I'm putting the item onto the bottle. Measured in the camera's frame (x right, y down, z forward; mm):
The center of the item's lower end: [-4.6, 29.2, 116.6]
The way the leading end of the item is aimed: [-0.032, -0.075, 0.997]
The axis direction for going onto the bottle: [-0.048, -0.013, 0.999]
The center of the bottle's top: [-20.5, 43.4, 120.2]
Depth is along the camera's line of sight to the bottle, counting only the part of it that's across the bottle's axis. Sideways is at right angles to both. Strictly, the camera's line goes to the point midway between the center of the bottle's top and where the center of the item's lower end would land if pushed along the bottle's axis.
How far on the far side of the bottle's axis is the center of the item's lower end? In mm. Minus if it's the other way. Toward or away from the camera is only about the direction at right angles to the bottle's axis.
-16.8
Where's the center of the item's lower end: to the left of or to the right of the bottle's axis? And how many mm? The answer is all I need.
12.9 mm right
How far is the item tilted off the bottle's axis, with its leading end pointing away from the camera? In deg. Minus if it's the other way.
-4
